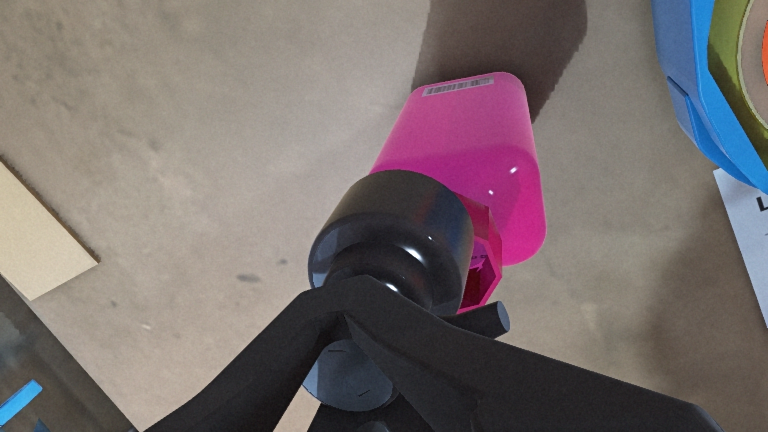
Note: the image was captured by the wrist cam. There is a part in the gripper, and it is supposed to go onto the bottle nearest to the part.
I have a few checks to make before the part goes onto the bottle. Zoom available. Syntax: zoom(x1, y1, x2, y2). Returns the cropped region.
zoom(210, 62, 580, 432)
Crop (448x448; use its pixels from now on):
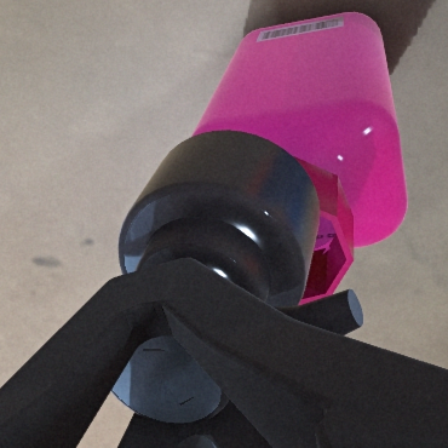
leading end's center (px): (234, 207)
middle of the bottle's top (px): (285, 255)
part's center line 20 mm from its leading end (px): (210, 264)
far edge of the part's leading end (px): (222, 274)
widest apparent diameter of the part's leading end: 171 px
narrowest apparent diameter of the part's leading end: 142 px
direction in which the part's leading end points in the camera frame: [0.25, -0.49, 0.84]
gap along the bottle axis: 5.6 mm
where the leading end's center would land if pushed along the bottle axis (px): (237, 194)
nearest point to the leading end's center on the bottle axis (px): (283, 269)
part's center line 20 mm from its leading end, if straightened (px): (218, 261)
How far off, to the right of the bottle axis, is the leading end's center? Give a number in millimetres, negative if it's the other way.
-12.6
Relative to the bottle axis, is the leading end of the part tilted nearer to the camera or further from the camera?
nearer
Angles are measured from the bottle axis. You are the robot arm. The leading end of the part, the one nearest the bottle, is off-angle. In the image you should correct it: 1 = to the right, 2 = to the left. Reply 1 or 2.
2
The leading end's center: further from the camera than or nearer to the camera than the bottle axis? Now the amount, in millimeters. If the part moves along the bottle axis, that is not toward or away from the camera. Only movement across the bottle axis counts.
12.5 mm nearer
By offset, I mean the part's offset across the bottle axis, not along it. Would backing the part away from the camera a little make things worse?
No
